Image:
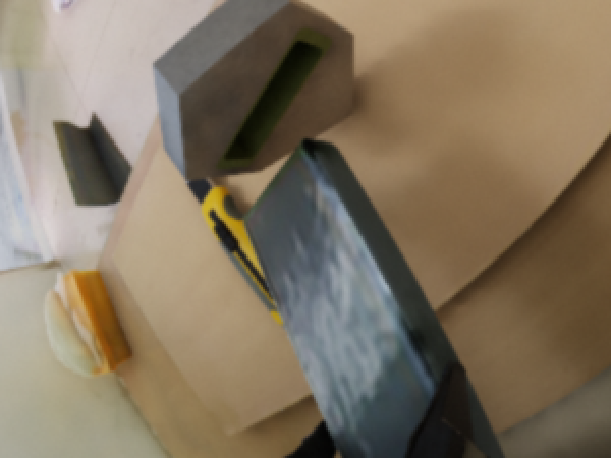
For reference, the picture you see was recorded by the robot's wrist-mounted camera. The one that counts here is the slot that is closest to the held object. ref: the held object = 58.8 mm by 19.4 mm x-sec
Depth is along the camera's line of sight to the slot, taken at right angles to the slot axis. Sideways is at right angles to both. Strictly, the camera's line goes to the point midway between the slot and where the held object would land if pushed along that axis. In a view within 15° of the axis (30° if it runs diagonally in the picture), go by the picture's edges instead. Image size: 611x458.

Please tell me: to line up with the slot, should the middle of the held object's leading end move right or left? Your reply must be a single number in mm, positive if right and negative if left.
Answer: 18.9

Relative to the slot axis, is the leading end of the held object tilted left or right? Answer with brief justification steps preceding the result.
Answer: Leading end at [283, 181]
50 mm back along its center line: [330, 276]
If it were straight, that would be at [355, 263]
The difference has a component of 25.1 px left
At about 2.42 px/mm, that's 25.1 / 2.42 = 10.4 mm
Its back end leans asin(10.4 / 50) = 12° that way, so its leading end points right
So: Right

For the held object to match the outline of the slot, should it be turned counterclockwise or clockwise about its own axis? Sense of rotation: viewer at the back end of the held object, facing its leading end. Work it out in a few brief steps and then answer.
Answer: Across its leading end, its midline runs from [255, 217] to [317, 138]
Matched to the slot, that would run from [251, 217] to [321, 138]
So it's rolled about 5° counterclockwise
So: Clockwise

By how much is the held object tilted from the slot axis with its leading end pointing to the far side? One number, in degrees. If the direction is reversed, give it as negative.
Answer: 12

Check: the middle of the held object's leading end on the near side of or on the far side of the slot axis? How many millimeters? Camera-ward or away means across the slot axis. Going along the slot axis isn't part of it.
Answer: Far side, 29.3 mm

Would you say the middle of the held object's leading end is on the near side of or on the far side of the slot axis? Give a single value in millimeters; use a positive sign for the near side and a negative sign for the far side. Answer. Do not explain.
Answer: -29.3

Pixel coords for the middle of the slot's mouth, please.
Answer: [272, 105]

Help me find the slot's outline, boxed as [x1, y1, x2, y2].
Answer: [222, 38, 325, 160]

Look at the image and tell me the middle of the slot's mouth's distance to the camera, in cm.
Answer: 14.9 cm

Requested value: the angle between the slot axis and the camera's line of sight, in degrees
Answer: 58°

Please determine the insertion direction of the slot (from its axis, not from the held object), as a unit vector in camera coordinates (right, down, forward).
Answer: [-0.60, -0.70, 0.40]

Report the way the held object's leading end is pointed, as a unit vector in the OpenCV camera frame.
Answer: [-0.35, -0.76, 0.54]

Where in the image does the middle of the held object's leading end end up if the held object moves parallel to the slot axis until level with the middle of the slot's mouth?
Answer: [262, 157]
